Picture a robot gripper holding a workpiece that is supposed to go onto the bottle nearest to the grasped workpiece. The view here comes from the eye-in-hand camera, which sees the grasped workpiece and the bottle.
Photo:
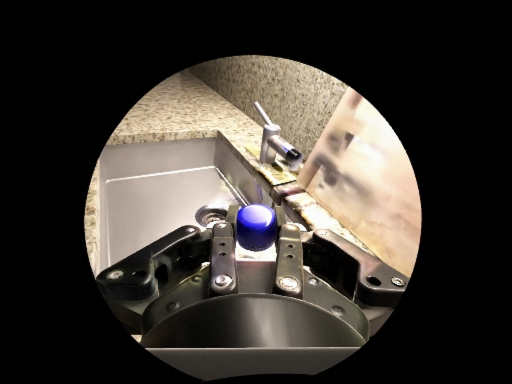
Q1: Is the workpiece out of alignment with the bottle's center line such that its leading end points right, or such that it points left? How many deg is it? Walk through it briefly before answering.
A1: Leading end at (256, 237)
20 mm back along its center line: (255, 217)
If it were straight, that would be at (259, 218)
The difference has a component of 3.6 px left
At about 1.35 px/mm, that's 3.6 / 1.35 = 2.7 mm
Its back end leans asin(2.7 / 20) = 8° that way, so its leading end points right
Final answer: Right, 8°
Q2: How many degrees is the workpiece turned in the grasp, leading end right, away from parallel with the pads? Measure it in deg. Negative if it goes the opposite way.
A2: 2
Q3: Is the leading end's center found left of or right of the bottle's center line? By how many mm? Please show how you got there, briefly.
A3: Leading end at (256, 237), bottle at (252, 243)
Gap along the axis ≈ 11.5 mm
Pushed straight on, it lands at (254, 247)
Its miss has a component of 3.0 px right
Scale that way ≈ 1.21 px/mm
Offset = 3.0 / 1.21 = 2.5 mm
Final answer: Right, 2.5 mm
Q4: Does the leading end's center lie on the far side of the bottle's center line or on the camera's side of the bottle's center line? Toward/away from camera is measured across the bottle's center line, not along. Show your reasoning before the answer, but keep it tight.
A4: Leading end at (256, 237), bottle at (252, 243)
Gap along the axis ≈ 11.5 mm
Pushed straight on, it lands at (254, 247)
Its miss has a component of 3.6 px towards the camera
Scale that way ≈ 0.91 px/mm
Offset = 3.6 / 0.91 = 4.0 mm
Final answer: Camera's side
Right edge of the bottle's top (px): (267, 245)
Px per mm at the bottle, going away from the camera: 0.9
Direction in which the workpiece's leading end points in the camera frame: [0.01, 0.83, 0.56]
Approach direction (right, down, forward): [-0.12, 0.81, 0.57]
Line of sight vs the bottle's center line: 43°
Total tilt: 8°
